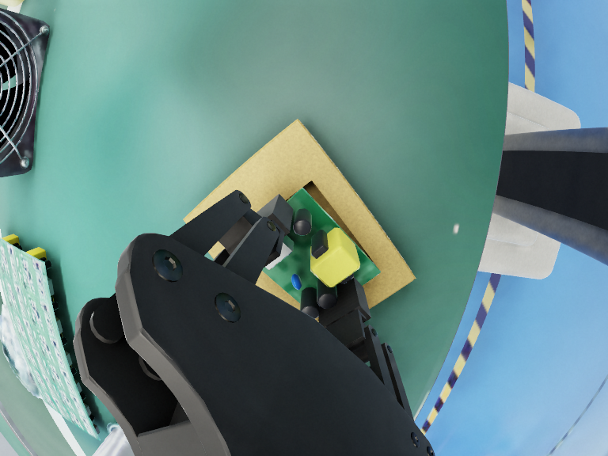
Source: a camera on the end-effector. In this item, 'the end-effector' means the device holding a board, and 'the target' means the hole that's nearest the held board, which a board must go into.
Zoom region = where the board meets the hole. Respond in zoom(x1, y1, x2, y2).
zoom(210, 70, 470, 330)
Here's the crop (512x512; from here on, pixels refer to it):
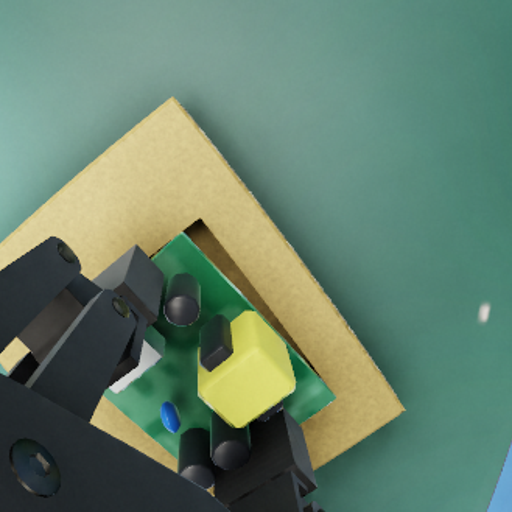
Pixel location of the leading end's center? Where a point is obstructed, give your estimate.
(197, 372)
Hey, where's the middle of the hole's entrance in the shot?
(202, 359)
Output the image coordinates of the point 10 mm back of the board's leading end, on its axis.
(197, 399)
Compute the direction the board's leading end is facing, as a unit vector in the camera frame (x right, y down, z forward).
[0.03, -0.41, 0.91]
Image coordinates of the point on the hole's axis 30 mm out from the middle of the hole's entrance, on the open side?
(186, 415)
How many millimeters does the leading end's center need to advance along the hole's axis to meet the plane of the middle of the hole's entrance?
8 mm
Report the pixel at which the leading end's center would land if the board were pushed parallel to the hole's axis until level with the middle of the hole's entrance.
(200, 361)
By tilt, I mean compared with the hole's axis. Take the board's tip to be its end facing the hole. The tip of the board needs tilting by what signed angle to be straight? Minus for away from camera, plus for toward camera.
-9°
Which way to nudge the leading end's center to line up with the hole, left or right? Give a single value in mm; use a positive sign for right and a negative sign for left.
0
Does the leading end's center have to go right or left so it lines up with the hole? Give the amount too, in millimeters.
0 mm
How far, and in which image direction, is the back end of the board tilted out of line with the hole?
8° to the right
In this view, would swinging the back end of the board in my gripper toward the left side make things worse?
No
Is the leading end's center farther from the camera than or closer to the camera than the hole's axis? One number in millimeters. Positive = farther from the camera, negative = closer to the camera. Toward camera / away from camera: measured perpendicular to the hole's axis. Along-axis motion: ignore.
1
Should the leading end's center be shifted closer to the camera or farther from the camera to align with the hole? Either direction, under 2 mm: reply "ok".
ok
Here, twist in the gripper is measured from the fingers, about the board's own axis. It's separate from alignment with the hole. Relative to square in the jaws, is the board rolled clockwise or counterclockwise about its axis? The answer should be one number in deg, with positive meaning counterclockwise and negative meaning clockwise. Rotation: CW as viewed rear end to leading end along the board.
3
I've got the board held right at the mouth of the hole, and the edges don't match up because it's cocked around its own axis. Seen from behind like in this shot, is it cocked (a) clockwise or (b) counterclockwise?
b
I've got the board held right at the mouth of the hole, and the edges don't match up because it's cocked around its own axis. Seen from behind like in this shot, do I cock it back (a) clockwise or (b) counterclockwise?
a
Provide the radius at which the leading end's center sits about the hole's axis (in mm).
1
